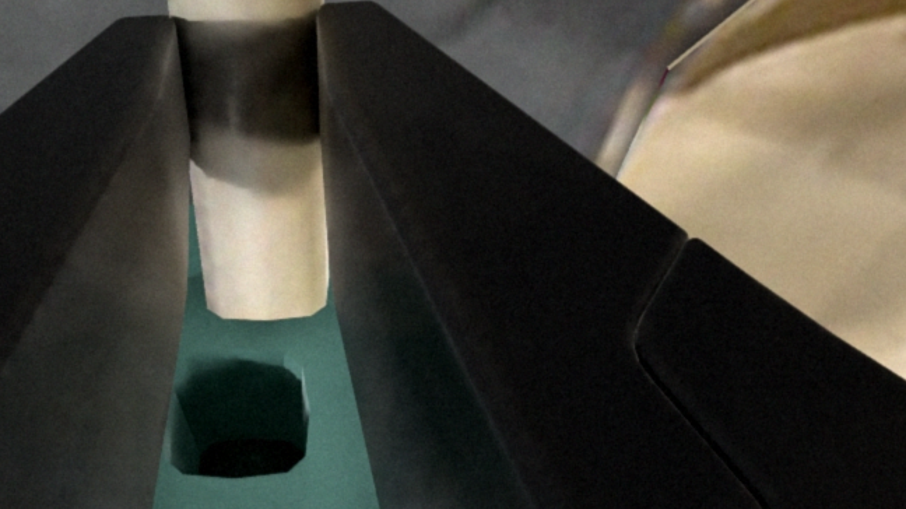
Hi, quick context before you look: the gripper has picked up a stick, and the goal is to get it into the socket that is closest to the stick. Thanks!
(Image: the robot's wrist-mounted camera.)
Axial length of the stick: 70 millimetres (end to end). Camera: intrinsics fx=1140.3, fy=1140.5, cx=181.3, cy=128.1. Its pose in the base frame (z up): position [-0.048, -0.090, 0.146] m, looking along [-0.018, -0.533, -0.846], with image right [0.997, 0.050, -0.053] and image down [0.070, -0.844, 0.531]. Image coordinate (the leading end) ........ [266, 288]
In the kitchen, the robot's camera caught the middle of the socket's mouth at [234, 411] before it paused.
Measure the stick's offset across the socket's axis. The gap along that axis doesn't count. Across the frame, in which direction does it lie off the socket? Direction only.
right
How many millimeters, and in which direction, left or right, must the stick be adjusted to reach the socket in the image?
4.5 mm, left
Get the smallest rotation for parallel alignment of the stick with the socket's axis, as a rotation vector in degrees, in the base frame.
[20, 3, 0]
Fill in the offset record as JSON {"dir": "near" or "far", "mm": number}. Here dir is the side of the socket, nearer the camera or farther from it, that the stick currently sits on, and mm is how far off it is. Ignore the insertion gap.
{"dir": "far", "mm": 8.8}
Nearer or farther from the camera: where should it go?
nearer
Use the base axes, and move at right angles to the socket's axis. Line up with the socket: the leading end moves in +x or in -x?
-x
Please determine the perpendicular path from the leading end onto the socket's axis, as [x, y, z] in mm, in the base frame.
[-2.7, -5.1, 8.0]
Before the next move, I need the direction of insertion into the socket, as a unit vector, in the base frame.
[0.11, -0.85, -0.51]
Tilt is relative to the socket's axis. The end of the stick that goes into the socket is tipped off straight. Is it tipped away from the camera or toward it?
toward
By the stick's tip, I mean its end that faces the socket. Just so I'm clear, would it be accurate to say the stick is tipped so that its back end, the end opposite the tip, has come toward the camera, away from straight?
No
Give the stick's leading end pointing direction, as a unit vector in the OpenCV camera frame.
[0.10, 0.74, 0.67]
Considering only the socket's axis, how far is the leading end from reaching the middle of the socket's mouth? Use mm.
Can't tell exactly when looking along the axis: probably 2 to 14 mm. A look from the side would help.
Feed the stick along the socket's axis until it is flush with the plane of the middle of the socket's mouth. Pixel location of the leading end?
[268, 309]
